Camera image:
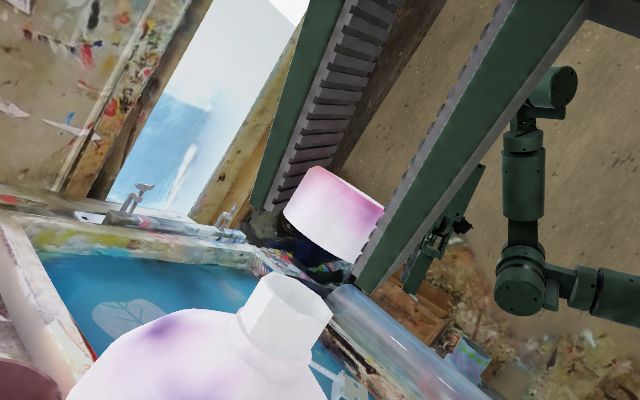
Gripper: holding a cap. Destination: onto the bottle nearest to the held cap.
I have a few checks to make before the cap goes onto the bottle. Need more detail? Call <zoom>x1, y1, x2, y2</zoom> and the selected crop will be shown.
<zoom>210, 150, 410, 350</zoom>
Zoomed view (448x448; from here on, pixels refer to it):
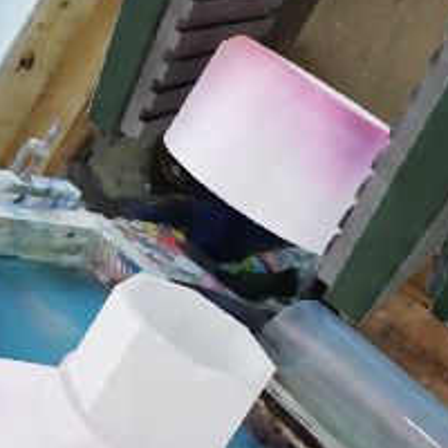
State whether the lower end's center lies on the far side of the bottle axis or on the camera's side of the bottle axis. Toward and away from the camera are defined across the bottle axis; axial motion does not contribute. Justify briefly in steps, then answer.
Lower end at [254, 193], bottle at [198, 327]
Gap along the axis ≈ 16.7 mm
Pushed straight on, it lands at [186, 301]
Its miss has a component of 15.2 px away from the camera
Scale that way ≈ 2.76 px/mm
Offset = 15.2 / 2.76 = 5.5 mm
Answer: Far side
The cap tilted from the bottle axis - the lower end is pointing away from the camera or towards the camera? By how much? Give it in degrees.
0 degrees
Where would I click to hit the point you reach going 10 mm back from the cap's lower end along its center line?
[297, 127]
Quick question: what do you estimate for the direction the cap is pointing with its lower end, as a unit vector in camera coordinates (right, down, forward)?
[-0.53, 0.84, 0.12]
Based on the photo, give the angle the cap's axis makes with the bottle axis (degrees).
1
